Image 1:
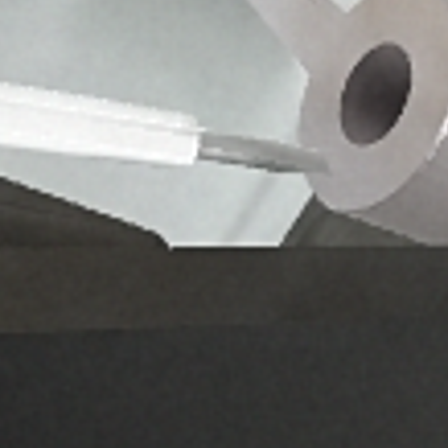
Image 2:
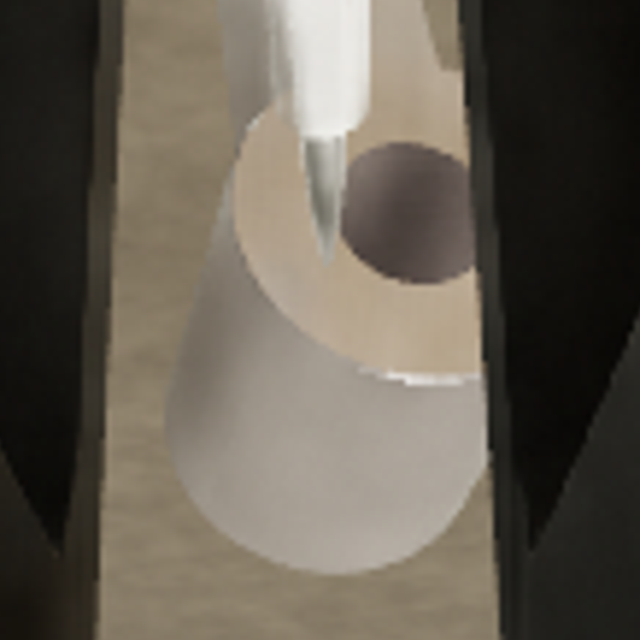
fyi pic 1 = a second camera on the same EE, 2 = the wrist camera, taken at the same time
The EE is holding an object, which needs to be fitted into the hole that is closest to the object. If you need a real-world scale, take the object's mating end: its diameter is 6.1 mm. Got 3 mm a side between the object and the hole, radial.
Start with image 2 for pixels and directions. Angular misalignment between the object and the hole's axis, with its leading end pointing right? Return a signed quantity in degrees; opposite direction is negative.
11
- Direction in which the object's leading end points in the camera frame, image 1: [0.86, 0.13, 0.49]
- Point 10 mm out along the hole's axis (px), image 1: [306, 65]
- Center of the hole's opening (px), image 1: [375, 94]
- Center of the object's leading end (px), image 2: [326, 239]
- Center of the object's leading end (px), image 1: [324, 163]
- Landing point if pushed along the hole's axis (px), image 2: [314, 271]
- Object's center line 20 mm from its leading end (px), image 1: [158, 138]
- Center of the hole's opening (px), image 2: [414, 212]
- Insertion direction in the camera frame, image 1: [0.76, 0.30, 0.58]
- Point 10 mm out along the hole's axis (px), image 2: [446, 136]
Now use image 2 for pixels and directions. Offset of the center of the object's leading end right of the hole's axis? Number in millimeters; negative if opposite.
-5.1
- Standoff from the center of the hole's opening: 4.5 mm
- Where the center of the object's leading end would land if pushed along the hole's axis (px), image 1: [355, 175]
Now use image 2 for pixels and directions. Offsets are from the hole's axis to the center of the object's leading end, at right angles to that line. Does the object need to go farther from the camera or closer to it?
Farther from the camera, by 7.9 mm.
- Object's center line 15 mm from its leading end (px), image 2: [322, 115]
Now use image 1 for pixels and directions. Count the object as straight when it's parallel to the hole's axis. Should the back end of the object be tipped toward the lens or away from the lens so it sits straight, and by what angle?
Toward the lens, 5°
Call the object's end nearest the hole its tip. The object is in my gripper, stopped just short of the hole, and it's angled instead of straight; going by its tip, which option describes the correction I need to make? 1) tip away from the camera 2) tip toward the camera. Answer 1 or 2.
1
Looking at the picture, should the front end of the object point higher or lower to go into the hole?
lower
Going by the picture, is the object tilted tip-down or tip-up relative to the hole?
tip-up
